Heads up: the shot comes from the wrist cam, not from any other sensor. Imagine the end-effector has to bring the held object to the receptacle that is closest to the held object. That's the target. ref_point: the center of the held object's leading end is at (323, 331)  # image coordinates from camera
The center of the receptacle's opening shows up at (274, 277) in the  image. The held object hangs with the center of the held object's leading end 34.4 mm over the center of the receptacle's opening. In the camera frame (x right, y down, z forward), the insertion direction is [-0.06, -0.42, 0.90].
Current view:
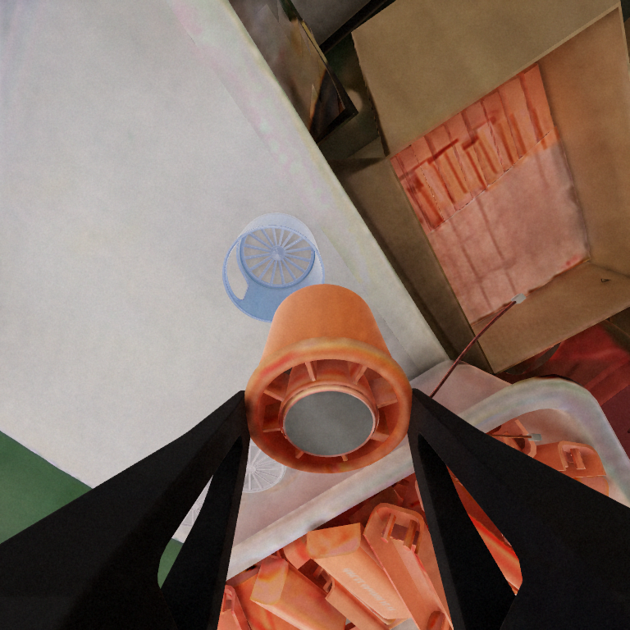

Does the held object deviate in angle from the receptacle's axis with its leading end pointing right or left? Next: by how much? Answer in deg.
3 degrees right

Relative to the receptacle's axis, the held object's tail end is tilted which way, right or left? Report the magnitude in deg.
3 degrees left

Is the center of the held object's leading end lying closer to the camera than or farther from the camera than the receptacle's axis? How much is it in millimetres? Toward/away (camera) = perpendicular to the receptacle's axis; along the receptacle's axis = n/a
16.3 mm farther

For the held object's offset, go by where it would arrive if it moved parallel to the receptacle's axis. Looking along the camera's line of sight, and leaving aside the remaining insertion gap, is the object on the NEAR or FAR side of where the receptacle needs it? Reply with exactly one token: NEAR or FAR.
FAR

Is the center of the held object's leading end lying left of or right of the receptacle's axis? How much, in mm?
24.0 mm right

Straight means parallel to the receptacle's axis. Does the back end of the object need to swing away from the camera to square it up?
No
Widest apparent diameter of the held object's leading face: 103 px
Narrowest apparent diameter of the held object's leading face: 88 px
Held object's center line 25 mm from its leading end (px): (325, 362)
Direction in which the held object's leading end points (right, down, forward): [-0.01, -0.47, 0.88]
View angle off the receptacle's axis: 19 degrees
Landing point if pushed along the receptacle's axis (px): (318, 303)
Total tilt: 5 degrees
